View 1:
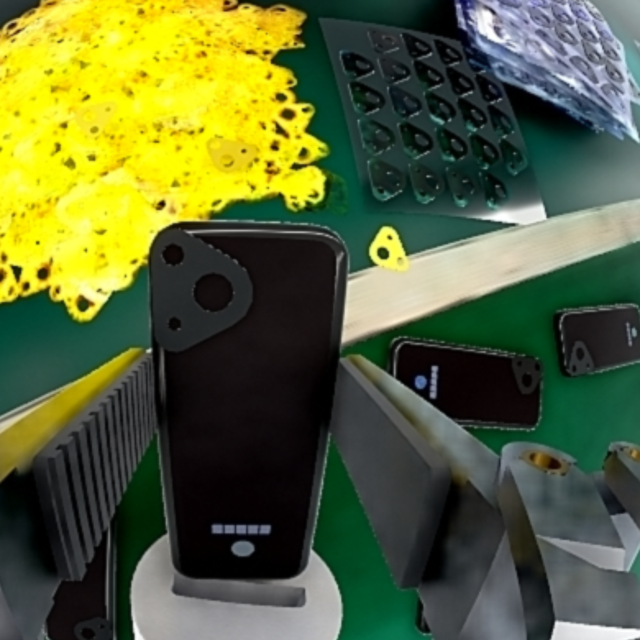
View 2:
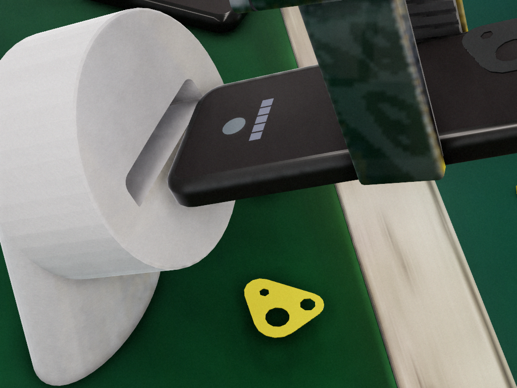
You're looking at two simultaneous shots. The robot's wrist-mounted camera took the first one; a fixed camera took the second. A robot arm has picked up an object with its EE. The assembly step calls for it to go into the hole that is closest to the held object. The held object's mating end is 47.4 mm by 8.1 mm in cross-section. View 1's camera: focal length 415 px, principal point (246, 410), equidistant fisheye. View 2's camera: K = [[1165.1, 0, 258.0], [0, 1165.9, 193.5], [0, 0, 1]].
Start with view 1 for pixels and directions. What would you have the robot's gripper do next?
Tilt the object's back end 7.7° right and 2.8° closer to the camera, pivoting on its leading end. Shift the object 1.3 mm right and 4.6 mm closer to the camera. Then push it straight in.
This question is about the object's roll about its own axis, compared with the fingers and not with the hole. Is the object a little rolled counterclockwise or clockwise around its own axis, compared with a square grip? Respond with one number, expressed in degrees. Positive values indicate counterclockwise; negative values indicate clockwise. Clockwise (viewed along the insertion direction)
1.4
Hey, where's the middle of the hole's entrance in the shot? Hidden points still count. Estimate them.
(239, 592)
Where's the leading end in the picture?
(239, 575)
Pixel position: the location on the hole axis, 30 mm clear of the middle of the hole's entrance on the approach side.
(252, 538)
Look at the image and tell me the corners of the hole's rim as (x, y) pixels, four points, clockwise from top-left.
(172, 573), (305, 587), (306, 608), (168, 594)
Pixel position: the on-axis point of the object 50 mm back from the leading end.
(242, 459)
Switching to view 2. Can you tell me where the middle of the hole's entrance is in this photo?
(165, 138)
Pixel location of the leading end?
(185, 146)
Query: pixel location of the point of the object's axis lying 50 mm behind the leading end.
(343, 116)
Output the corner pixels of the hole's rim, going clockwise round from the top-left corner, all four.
(188, 73), (203, 98), (139, 207), (121, 182)
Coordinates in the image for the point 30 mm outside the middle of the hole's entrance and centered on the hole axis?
(249, 122)
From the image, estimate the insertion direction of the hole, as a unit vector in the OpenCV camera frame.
[-0.83, 0.12, 0.55]
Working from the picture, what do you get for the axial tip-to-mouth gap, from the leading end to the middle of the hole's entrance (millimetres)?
4.2 mm
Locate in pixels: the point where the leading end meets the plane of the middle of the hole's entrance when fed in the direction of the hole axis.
(173, 148)
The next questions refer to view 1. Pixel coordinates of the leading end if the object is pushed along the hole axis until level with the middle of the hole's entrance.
(238, 581)
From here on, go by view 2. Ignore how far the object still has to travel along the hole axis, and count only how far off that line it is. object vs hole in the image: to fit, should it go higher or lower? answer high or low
high
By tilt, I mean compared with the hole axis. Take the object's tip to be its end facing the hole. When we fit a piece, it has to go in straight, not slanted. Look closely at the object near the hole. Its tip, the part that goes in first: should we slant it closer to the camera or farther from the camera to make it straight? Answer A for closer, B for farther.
B
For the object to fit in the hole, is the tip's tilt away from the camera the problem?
No
